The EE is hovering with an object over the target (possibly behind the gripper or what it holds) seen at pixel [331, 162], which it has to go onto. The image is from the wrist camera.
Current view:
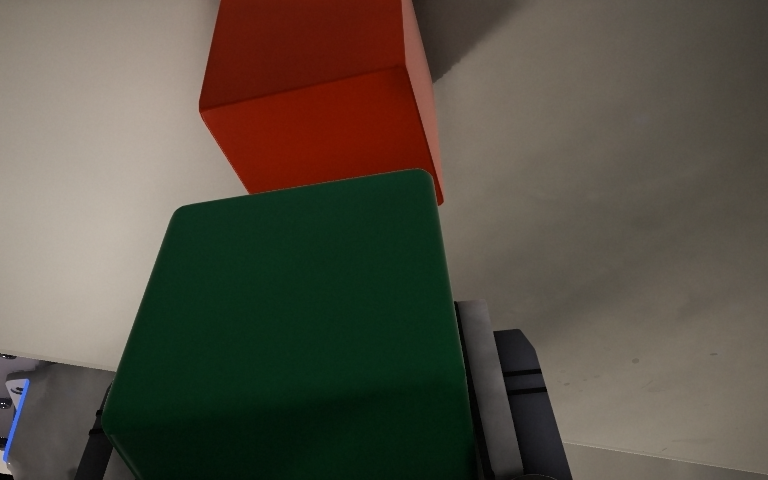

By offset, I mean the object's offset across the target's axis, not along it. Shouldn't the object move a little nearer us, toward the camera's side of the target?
No

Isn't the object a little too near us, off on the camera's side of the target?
Yes

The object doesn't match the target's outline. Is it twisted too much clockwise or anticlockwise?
clockwise

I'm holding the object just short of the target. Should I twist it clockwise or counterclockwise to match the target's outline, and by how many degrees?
Counterclockwise, 5.7 degrees.

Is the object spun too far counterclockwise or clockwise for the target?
Clockwise

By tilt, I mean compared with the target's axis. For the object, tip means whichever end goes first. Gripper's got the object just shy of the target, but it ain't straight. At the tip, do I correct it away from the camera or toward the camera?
Toward

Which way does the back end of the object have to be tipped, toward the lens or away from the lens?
Away from the lens

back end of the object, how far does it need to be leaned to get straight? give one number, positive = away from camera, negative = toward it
+13.8°
